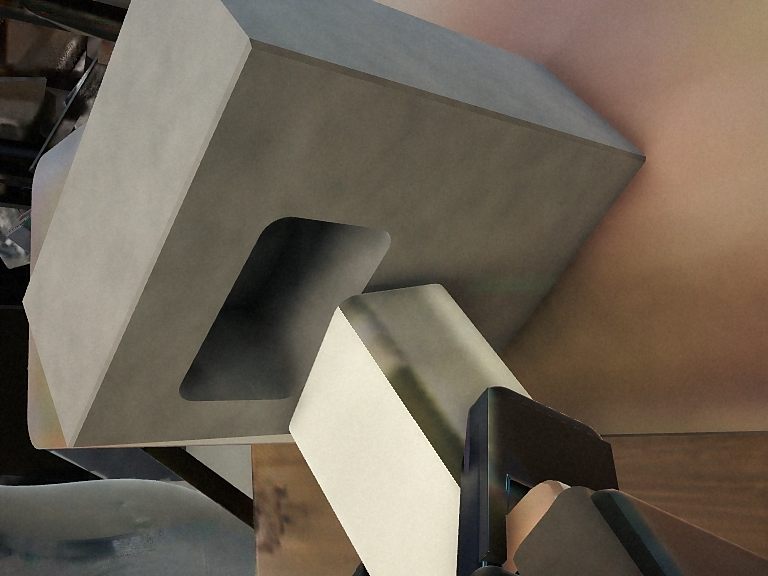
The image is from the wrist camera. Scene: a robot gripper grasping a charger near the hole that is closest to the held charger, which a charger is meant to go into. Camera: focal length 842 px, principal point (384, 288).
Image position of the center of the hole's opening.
(284, 317)

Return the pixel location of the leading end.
(362, 359)

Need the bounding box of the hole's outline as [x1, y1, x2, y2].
[171, 213, 399, 402]

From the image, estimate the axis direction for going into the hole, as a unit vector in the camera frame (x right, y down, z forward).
[-0.46, -0.66, 0.59]

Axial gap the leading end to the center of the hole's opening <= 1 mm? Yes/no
Yes

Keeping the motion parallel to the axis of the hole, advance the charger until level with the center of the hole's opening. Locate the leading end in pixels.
(362, 358)

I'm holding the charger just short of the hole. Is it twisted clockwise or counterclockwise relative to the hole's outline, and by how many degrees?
Counterclockwise, 12 degrees.

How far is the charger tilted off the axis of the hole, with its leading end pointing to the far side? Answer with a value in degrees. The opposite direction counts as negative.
-1

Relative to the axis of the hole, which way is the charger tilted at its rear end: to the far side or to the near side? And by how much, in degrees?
1° to the far side

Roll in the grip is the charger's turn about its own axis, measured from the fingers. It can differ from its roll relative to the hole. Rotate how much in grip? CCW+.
-9°

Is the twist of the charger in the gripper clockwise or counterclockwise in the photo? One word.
counterclockwise

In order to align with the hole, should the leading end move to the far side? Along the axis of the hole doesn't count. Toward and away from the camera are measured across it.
No

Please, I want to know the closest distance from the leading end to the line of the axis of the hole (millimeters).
24
